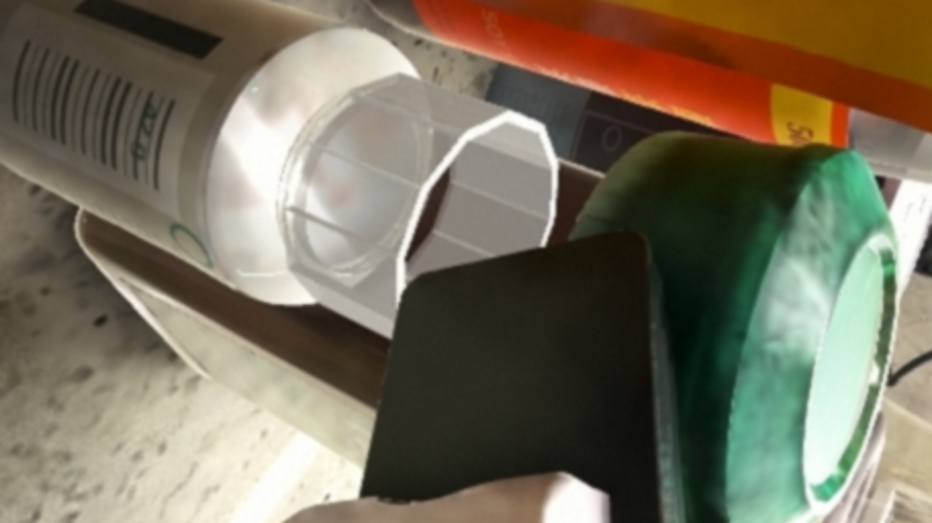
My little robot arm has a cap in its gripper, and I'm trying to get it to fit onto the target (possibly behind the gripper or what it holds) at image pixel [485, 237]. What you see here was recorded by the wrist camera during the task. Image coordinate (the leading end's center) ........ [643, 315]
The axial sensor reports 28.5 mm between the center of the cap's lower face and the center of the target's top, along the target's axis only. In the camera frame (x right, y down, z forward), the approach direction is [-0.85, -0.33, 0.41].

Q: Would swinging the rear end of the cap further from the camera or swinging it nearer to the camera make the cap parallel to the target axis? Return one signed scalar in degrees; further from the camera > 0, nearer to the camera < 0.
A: 7
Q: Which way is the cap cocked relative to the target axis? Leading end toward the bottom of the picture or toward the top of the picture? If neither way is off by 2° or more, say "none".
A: Down
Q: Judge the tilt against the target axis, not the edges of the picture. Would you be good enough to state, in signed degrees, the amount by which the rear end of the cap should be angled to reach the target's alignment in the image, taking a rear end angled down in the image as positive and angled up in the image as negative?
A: +8°
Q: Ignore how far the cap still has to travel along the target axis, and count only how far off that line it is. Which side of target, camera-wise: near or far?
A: Near.
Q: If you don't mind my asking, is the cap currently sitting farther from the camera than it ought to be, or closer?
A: closer
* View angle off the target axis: 59°
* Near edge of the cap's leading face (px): [546, 280]
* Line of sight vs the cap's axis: 63°
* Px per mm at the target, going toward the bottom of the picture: 7.7
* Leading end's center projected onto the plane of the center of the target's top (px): [434, 226]
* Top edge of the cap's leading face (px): [690, 139]
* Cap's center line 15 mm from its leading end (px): [776, 347]
